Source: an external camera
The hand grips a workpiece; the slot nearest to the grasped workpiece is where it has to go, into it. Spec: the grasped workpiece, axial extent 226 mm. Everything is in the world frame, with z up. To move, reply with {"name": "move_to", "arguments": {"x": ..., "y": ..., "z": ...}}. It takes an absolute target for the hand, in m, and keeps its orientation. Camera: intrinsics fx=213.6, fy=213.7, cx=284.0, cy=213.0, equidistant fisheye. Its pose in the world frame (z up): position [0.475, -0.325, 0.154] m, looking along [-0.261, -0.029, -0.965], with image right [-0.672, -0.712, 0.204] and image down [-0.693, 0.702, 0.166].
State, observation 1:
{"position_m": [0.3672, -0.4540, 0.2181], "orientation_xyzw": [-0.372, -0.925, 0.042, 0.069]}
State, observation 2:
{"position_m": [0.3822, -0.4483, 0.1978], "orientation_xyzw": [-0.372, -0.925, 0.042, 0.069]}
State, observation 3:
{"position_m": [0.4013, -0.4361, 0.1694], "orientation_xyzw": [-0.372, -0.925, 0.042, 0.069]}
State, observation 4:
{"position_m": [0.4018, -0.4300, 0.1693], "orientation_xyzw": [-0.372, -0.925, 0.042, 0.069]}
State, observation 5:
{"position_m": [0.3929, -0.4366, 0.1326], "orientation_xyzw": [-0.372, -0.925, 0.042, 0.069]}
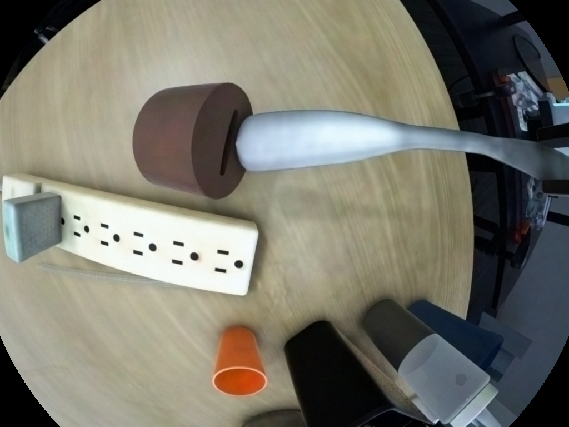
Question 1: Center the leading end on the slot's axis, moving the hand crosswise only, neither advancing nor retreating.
{"name": "move_to", "arguments": {"x": 0.3937, "y": -0.4362, "z": 0.1344}}
